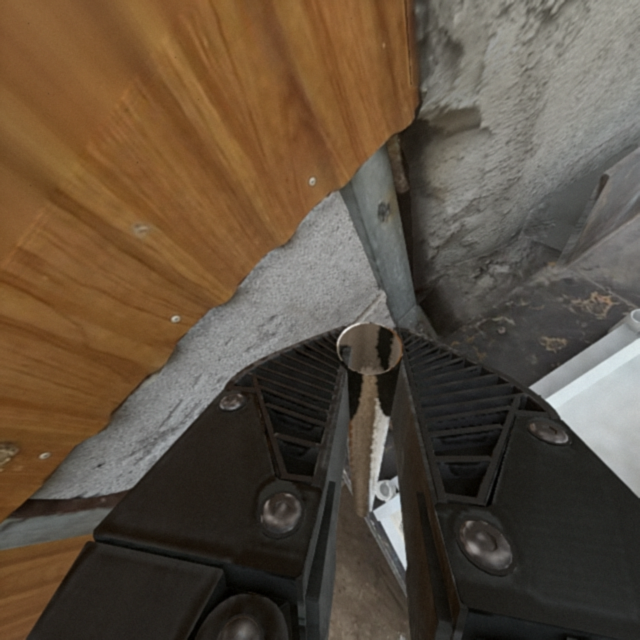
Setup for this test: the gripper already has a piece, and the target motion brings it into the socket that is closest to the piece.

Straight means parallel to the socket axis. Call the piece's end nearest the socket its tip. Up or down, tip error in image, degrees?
Down 13°

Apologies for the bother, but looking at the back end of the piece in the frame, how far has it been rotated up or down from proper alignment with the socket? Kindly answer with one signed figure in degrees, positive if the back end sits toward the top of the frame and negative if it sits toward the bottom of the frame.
+13°

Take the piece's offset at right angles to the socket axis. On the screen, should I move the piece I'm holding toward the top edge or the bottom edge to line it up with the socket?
top

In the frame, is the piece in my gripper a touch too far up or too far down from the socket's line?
down

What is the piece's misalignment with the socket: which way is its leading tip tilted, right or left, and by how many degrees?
Left, 13 degrees

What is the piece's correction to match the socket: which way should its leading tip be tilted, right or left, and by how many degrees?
Right, 13 degrees
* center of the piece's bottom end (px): (362,506)
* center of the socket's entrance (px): (382,490)
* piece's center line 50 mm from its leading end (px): (363,494)
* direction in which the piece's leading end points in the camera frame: [0.11, 0.66, 0.74]
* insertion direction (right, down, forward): [0.34, 0.46, 0.82]

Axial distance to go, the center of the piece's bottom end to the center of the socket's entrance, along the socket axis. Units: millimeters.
Unclear from nearly end-on: roughly 113 to 154 mm. A side view would settle it.
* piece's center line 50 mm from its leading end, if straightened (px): (348,513)
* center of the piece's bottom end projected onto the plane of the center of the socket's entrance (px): (383,496)
